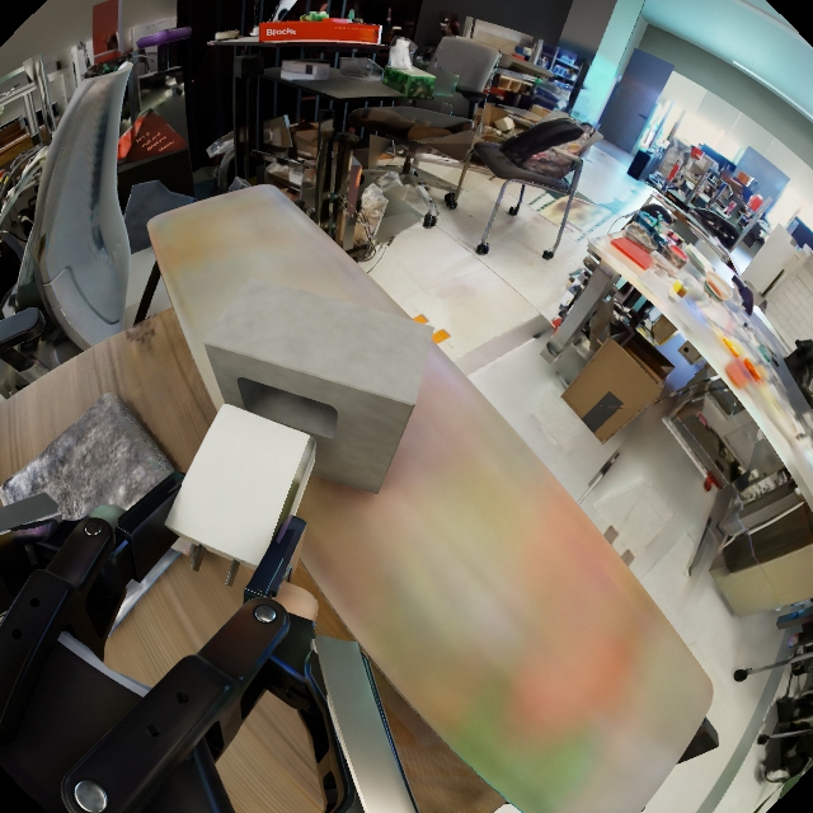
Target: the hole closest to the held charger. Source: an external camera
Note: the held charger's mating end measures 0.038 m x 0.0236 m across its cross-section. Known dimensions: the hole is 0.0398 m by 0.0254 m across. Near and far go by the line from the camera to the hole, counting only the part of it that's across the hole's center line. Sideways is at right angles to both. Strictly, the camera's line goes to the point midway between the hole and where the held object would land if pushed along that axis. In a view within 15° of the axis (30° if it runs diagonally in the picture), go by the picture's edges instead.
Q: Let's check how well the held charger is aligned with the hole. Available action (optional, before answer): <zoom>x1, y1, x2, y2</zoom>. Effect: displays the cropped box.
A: <zoom>150, 340, 500, 690</zoom>
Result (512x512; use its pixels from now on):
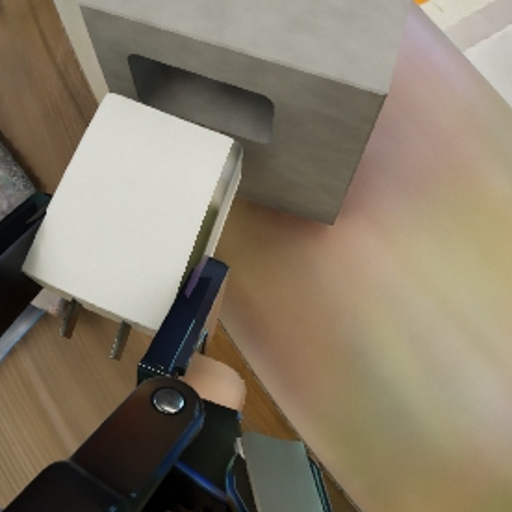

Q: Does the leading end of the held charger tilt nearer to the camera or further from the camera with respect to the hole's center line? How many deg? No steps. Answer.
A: 1 degree further

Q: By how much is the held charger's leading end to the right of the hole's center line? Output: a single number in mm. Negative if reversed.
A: -2.3

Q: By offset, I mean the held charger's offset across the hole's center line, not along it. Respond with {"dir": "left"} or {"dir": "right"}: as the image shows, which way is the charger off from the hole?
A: {"dir": "left"}

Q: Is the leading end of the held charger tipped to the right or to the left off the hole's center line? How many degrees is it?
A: 1 degree right

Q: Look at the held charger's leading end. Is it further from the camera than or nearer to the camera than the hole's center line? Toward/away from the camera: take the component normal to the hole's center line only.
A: further

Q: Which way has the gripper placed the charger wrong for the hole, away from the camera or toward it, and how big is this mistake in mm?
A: Away from the camera, 4.8 mm.

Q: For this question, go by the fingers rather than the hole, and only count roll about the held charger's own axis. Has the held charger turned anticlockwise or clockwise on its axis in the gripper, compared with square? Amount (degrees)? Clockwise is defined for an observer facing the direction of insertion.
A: 1 degree clockwise

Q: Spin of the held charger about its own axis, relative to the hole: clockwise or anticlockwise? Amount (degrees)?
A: 2 degrees clockwise

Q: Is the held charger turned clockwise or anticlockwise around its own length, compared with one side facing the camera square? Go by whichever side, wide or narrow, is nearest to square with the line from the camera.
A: anticlockwise

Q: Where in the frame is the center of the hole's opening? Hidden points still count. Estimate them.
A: (200, 101)

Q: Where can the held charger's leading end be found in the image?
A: (174, 135)

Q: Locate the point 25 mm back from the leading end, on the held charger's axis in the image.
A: (136, 223)

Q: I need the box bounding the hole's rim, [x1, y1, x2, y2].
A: [124, 50, 275, 146]

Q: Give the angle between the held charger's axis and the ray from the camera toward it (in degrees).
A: 67

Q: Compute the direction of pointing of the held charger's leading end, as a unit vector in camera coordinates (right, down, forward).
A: [0.22, -0.79, 0.57]

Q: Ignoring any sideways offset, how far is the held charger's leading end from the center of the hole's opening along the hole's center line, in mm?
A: 9.8 mm

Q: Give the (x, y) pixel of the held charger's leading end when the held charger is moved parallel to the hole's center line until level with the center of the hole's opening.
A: (189, 104)
